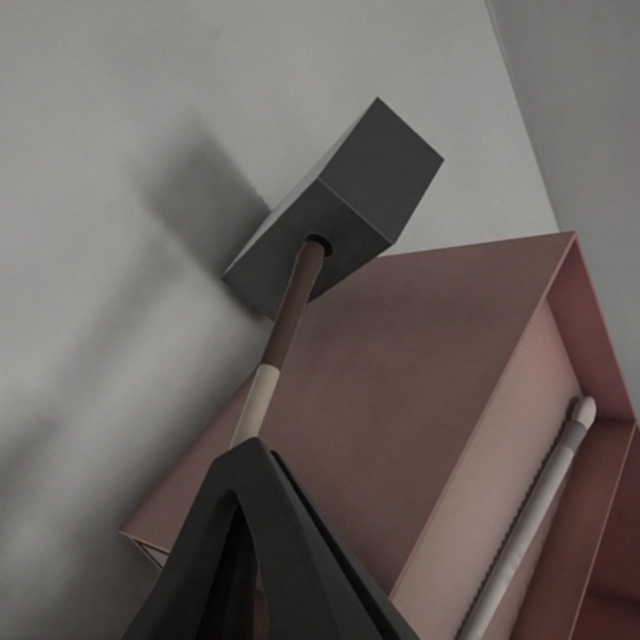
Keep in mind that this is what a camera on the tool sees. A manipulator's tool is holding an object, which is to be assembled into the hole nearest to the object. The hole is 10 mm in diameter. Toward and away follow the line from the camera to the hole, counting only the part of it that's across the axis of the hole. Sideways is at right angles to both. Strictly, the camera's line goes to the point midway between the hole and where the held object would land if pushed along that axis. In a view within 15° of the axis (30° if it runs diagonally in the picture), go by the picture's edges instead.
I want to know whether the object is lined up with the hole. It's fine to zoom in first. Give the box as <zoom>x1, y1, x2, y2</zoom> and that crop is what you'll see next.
<zoom>250, 190, 410, 350</zoom>
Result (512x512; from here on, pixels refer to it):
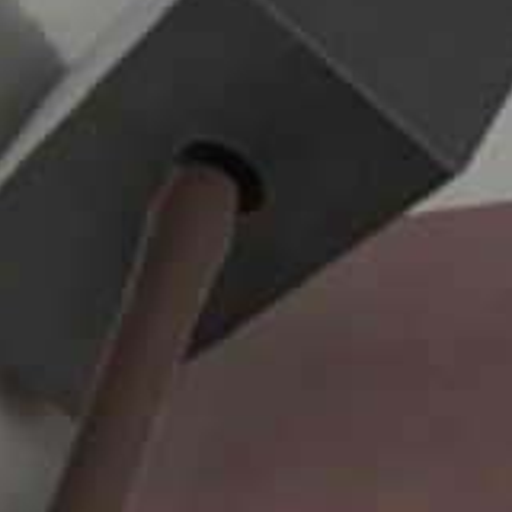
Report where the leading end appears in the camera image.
(204,186)
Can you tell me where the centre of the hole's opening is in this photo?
(221,177)
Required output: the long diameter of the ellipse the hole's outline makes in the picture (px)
101 px
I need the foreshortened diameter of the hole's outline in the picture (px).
59 px
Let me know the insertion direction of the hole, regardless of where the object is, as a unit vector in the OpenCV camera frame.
[0.45, -0.73, 0.51]
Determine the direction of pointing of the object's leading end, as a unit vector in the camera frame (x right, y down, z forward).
[0.27, -0.80, 0.53]
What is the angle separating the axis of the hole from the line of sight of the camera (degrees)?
54 degrees
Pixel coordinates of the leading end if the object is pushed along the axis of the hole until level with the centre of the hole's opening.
(224,157)
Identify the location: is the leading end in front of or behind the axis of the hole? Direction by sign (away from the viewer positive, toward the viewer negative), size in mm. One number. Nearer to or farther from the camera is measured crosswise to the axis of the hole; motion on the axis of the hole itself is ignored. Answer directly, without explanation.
-3.1
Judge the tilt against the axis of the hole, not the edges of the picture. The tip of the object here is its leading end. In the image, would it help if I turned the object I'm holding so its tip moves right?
Yes
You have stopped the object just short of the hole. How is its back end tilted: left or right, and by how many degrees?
Right, 11°
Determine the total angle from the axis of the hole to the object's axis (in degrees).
12 degrees
